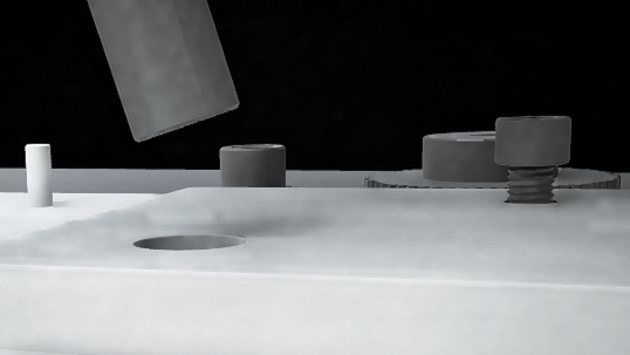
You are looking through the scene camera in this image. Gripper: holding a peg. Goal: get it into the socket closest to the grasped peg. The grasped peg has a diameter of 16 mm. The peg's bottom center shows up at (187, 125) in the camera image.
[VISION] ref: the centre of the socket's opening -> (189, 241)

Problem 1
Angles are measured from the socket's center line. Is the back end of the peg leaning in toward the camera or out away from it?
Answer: away
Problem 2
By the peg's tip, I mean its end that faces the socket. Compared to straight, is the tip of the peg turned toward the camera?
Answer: Yes
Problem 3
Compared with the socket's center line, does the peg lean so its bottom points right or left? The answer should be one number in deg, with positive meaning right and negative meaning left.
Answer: 17
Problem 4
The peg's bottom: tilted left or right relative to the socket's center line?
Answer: Right
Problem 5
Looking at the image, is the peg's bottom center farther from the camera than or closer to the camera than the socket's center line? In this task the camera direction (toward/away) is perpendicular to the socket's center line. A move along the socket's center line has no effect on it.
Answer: Closer
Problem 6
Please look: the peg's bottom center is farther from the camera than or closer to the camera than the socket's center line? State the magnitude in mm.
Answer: Closer, 2.4 mm
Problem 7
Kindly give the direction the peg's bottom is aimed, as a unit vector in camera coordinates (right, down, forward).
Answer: [0.32, 0.93, 0.16]
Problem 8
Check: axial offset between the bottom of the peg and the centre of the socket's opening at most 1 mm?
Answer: No
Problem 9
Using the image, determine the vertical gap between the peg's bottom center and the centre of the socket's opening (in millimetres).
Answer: 17.3 mm
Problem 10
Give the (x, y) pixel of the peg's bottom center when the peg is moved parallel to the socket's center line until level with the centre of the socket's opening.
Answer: (190, 243)
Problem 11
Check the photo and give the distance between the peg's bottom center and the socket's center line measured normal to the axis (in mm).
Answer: 2.5 mm
